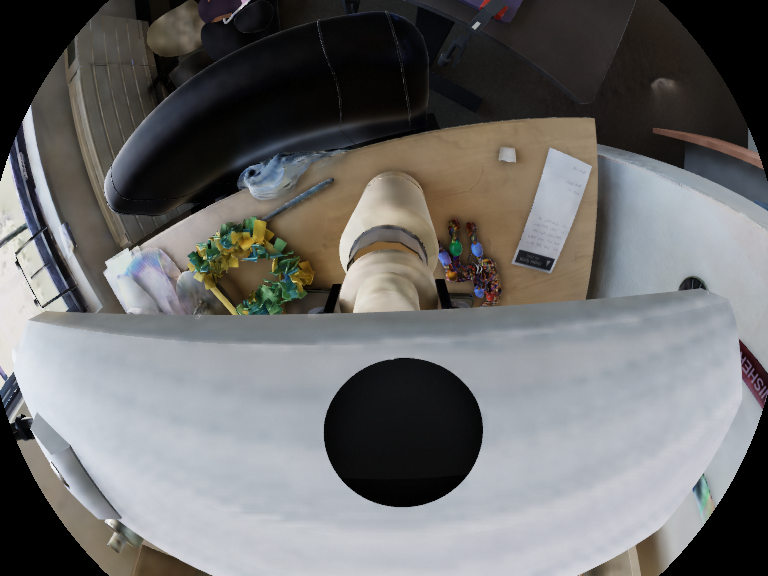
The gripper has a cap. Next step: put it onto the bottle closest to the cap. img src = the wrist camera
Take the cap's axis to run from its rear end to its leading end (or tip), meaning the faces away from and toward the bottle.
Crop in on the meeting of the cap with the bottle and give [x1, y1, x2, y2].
[270, 170, 450, 350]
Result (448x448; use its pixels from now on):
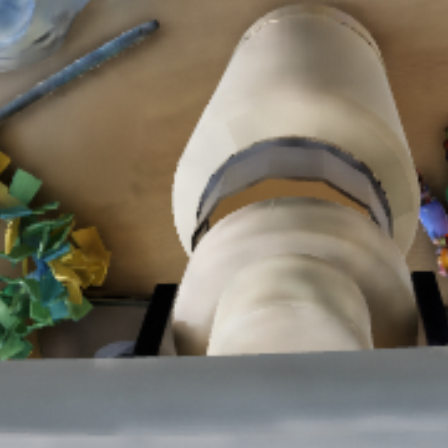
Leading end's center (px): (297, 299)
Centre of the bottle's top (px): (290, 268)
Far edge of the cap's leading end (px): (290, 386)
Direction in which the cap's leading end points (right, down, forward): [0.04, -0.54, 0.84]
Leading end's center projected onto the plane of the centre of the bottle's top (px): (298, 287)
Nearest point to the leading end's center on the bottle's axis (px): (289, 279)
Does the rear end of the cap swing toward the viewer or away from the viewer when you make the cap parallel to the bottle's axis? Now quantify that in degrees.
Away, 1°
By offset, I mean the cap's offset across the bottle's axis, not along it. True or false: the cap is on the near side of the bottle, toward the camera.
False
